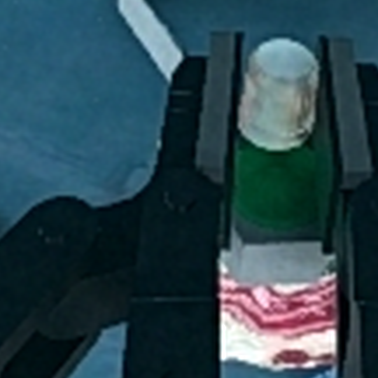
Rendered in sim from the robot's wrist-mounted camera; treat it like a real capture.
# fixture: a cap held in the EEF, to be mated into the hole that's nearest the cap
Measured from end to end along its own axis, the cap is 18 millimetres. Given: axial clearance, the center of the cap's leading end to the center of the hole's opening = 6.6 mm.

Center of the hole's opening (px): (280, 178)
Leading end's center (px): (275, 121)
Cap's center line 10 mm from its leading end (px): (280, 86)
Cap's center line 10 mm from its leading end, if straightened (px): (280, 89)
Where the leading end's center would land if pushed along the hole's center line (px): (272, 140)
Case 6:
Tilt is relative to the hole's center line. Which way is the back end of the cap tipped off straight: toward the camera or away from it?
The back end is tipped away from the camera.
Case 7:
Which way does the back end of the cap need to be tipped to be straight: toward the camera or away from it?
The back end needs to be tipped toward the camera.
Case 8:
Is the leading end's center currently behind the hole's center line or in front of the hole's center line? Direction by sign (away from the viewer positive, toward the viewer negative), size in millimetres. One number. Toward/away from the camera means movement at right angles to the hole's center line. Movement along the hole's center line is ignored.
9
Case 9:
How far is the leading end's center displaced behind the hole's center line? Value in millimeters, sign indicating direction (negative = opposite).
9
